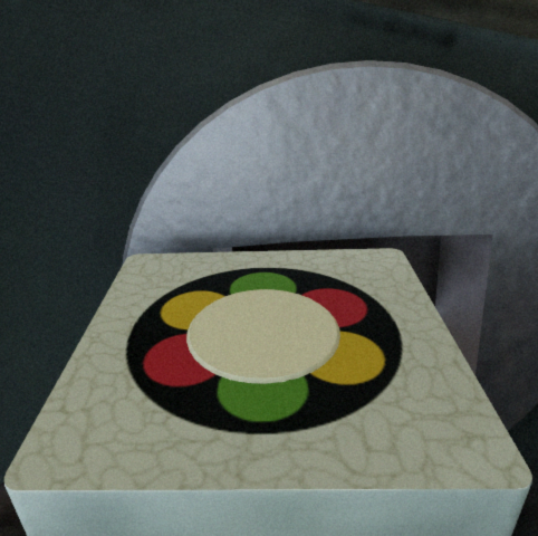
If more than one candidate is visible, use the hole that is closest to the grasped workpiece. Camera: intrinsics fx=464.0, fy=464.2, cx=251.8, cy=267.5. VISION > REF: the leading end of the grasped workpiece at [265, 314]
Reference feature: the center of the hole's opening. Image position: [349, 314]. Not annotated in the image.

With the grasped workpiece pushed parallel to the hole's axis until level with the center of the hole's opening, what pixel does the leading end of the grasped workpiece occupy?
[266, 300]

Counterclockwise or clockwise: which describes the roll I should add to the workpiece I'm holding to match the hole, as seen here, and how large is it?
Counterclockwise, 3°.

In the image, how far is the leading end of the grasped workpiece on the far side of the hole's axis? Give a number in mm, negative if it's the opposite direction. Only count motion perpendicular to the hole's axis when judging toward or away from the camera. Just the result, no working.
-4.1

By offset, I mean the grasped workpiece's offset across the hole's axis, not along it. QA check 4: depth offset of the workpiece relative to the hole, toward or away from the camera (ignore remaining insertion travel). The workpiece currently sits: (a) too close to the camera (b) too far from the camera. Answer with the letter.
a

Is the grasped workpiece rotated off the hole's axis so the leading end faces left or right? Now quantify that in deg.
Left, 1 degree

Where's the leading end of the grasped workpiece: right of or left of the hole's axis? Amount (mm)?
Left, 13.0 mm

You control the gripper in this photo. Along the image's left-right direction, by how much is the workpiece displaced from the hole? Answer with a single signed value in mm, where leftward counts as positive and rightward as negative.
+13.0 mm

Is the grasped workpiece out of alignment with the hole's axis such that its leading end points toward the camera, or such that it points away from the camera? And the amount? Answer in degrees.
Toward, 7 degrees

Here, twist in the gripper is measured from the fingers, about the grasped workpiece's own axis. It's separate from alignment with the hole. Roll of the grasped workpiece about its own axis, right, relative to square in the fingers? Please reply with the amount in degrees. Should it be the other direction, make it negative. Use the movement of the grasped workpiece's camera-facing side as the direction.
+1

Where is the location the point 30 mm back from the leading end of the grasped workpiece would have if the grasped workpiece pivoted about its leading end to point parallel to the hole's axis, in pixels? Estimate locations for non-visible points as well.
[254, 468]

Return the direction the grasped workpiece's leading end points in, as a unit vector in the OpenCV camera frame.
[0.02, -0.48, 0.88]

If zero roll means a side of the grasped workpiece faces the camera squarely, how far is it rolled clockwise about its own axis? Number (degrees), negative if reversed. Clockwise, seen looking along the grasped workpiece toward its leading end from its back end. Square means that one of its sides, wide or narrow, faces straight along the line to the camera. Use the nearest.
-1

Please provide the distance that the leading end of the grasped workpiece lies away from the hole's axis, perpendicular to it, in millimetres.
13.6 mm
